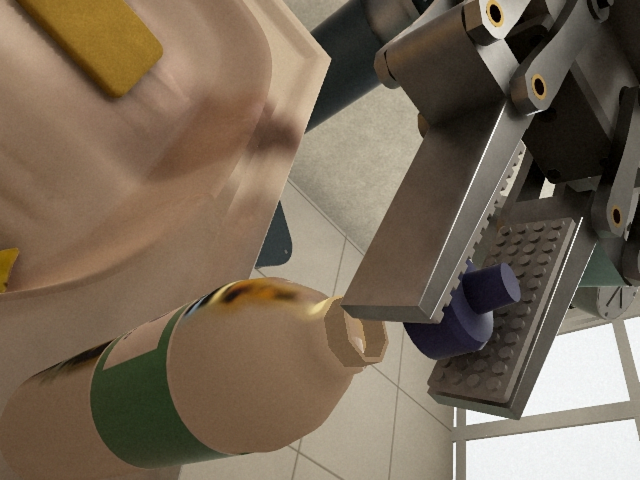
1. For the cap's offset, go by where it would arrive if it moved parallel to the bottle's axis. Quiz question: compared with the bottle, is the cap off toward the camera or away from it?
Toward it
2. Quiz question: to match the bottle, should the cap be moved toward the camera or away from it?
Away from it
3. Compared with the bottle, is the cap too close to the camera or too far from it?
Too close
